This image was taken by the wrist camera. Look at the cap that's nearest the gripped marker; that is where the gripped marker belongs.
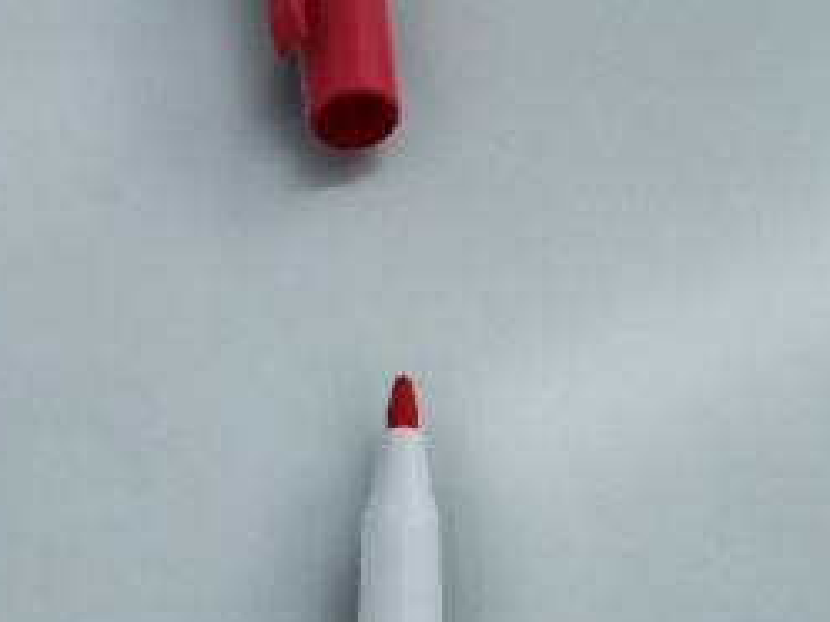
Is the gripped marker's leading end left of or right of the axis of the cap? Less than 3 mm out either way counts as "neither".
neither

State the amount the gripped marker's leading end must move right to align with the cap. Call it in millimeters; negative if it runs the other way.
-1.7

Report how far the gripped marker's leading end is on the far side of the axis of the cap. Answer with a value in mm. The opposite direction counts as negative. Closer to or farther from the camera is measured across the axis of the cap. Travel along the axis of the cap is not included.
-2.7

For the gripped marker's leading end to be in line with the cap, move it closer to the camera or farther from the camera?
farther

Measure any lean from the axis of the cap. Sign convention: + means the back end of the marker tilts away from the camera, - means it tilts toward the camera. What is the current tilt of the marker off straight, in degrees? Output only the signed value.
-4

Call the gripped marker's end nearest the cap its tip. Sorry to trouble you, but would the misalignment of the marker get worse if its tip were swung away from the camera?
Yes

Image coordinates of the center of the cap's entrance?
(354, 122)

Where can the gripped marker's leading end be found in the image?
(402, 375)

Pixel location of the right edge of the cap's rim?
(394, 115)

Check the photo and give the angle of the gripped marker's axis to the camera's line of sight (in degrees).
66°

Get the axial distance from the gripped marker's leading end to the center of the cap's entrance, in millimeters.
31.9 mm

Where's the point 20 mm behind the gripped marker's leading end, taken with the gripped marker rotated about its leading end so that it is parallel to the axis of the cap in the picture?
(426, 558)

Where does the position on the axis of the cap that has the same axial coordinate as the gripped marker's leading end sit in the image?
(388, 385)

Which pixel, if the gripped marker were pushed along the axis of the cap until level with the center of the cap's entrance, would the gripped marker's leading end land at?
(367, 103)
